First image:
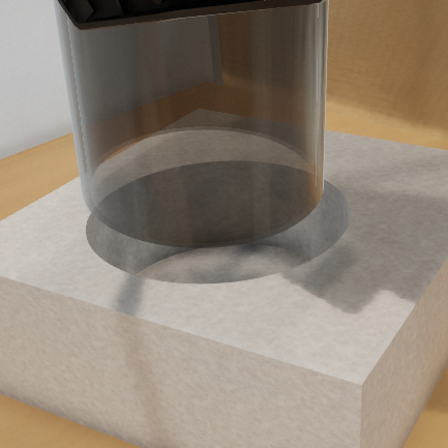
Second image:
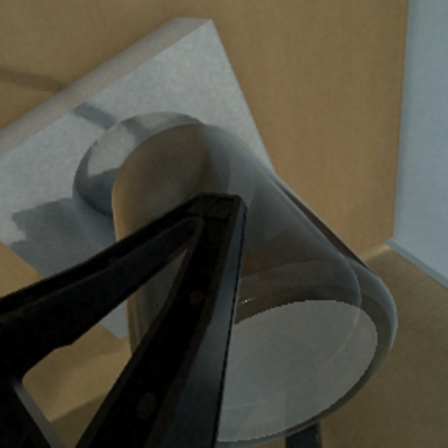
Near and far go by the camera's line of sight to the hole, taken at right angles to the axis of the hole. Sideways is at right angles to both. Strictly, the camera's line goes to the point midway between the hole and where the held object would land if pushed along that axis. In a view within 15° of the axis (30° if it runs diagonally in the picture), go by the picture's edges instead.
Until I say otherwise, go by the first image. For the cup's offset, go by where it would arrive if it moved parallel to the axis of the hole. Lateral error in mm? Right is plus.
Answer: -3.3 mm
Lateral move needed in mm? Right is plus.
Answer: 3.3 mm
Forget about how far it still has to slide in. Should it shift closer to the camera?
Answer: Yes
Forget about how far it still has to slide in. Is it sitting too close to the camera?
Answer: No
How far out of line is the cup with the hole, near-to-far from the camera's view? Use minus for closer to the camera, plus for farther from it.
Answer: +14.4 mm
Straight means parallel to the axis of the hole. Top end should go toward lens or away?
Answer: away
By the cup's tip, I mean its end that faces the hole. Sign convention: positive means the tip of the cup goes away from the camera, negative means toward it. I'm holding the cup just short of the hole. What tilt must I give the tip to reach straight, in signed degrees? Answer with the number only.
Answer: -5
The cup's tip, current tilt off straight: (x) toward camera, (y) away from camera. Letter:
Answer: y
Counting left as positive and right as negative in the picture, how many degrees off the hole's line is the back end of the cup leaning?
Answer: -3°
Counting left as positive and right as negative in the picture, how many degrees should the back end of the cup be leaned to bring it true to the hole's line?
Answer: 3°
